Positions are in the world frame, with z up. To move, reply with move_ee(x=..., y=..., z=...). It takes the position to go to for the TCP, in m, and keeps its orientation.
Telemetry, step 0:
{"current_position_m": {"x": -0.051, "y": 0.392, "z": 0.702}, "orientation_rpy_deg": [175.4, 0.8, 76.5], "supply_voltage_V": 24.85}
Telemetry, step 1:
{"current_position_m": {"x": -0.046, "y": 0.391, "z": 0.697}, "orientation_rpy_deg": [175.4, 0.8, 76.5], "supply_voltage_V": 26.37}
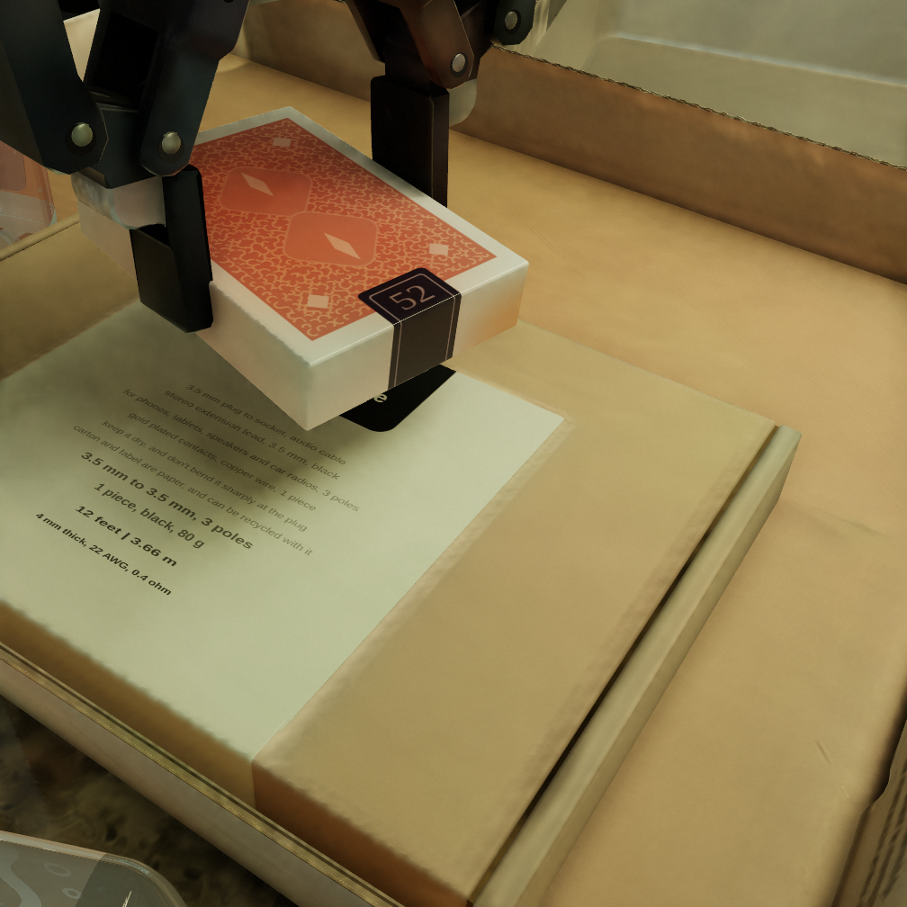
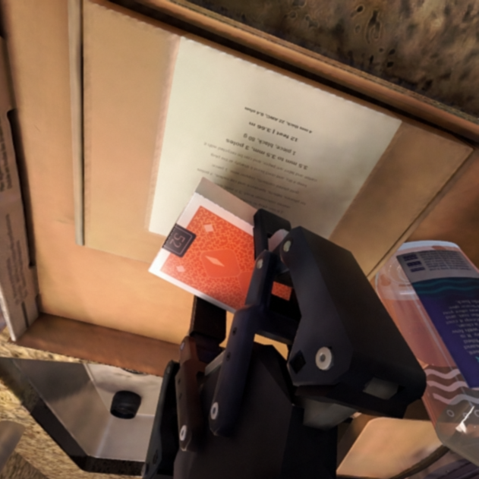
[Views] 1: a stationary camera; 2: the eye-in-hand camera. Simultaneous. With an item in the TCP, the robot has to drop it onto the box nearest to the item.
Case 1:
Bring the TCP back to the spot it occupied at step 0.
move_ee(x=-0.051, y=0.392, z=0.702)

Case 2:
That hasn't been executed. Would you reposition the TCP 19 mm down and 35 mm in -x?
move_ee(x=-0.081, y=0.391, z=0.678)

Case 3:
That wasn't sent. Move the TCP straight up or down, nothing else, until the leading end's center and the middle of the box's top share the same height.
move_ee(x=-0.046, y=0.391, z=0.666)

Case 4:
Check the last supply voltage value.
26.37 V
